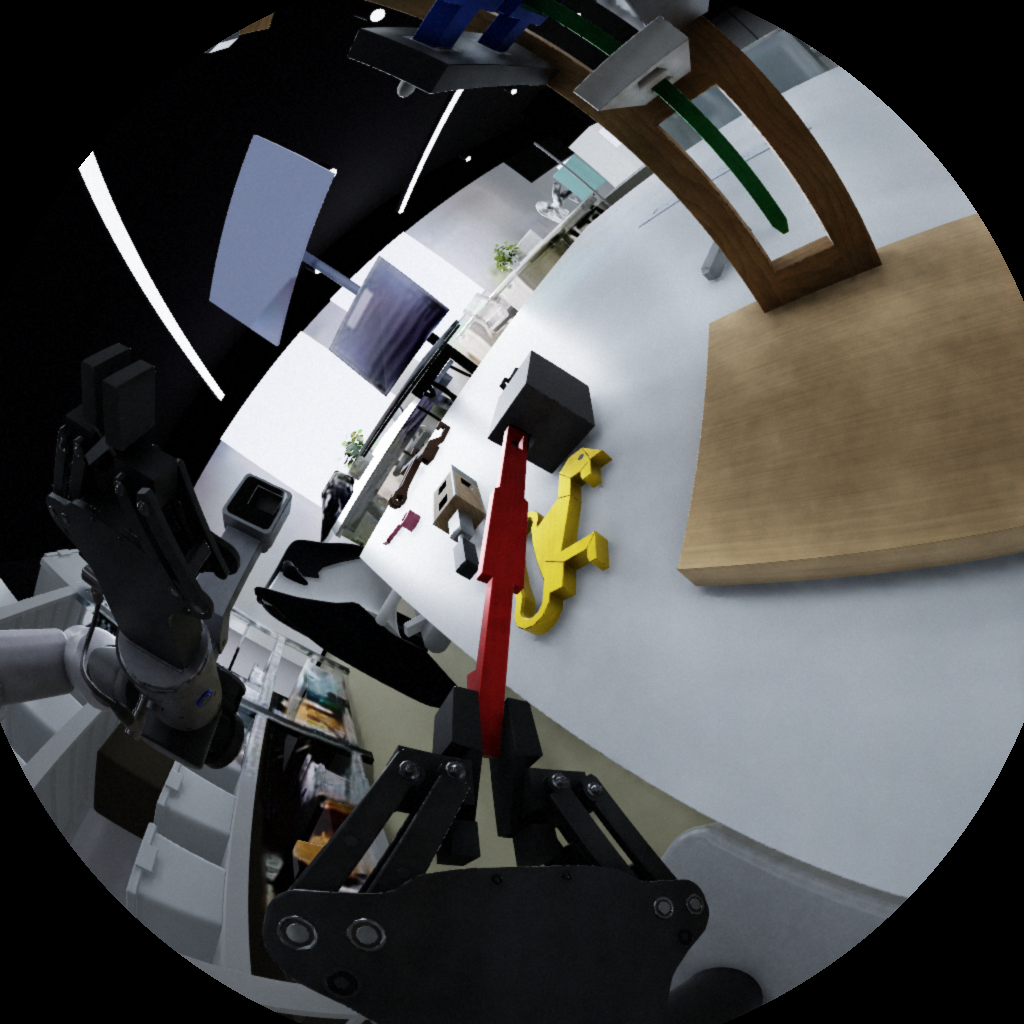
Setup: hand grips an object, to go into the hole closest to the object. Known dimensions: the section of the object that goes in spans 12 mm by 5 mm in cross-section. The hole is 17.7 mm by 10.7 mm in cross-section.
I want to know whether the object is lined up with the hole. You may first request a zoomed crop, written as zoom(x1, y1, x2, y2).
zoom(470, 380, 590, 500)
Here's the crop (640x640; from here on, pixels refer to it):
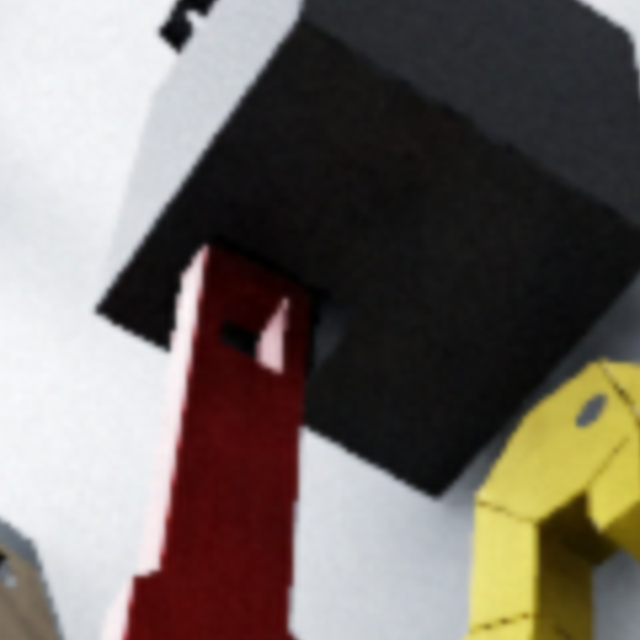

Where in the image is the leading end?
(248,268)

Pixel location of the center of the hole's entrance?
(263,307)

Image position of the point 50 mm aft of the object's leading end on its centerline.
(215,576)

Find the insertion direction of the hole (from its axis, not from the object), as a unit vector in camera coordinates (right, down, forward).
[0.10, -0.69, 0.72]

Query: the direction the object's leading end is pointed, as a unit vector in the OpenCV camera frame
[0.06, -0.67, 0.74]

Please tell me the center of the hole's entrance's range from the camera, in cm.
21.3 cm

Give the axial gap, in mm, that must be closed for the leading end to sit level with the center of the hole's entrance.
2.0 mm

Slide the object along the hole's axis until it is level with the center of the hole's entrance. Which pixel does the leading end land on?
(250,258)

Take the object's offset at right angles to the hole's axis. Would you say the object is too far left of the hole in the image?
Yes

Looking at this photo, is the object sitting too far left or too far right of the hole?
It's sitting too far left.

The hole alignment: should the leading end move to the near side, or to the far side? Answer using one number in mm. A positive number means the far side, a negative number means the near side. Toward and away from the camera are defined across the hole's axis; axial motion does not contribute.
5.7

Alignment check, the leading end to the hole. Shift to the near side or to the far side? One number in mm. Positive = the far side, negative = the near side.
5.7

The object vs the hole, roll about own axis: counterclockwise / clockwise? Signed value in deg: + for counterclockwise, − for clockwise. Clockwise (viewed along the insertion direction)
3.0

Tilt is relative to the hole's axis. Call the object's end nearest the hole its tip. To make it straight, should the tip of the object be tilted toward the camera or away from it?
The tip should be tilted 1.7° toward the camera.

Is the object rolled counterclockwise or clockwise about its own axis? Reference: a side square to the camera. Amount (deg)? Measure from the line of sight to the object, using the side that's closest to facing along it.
clockwise, 23.1°

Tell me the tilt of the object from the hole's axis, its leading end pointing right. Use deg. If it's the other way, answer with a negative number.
-1.7

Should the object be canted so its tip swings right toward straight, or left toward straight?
Right
